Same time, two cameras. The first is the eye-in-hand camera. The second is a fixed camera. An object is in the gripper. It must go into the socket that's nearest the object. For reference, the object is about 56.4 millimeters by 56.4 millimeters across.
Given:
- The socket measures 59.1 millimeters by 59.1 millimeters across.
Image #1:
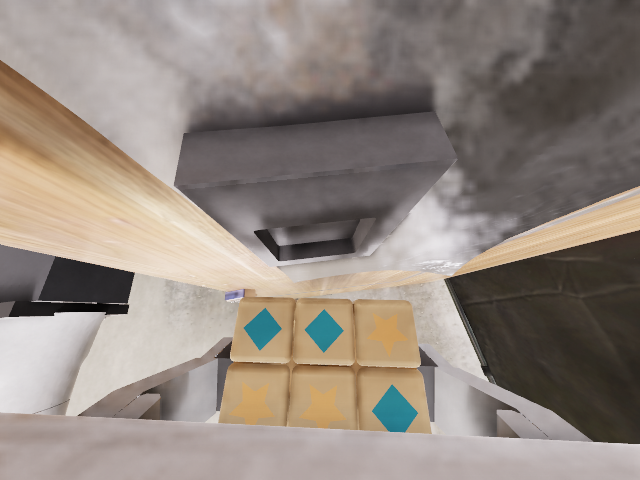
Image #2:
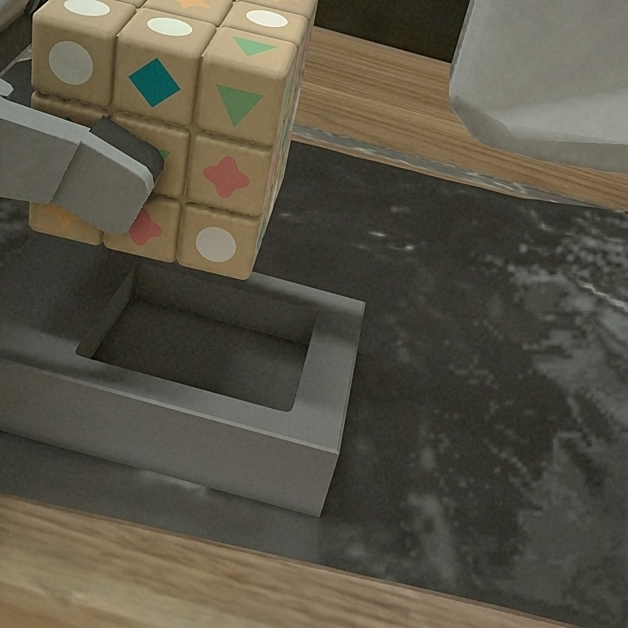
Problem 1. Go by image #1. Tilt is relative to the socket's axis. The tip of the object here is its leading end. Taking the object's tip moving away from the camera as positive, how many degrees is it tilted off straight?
2°
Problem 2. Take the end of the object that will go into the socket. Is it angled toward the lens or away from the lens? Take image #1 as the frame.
Away from the lens
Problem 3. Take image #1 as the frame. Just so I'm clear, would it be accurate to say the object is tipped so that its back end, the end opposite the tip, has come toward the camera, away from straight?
Yes
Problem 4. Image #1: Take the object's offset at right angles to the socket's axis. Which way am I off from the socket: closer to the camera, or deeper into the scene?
Closer to the camera.
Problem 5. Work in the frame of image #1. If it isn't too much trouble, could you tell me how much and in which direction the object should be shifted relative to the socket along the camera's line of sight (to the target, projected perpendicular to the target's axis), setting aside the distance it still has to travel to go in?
17.9 mm away from the camera
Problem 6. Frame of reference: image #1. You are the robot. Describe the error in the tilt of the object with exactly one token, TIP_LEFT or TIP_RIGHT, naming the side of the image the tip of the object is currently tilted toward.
TIP_RIGHT
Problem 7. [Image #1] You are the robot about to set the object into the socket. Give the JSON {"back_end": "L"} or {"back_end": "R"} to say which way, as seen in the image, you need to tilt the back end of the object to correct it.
{"back_end": "R"}
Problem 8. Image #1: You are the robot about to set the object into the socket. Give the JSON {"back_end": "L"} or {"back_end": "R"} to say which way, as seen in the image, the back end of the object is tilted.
{"back_end": "L"}
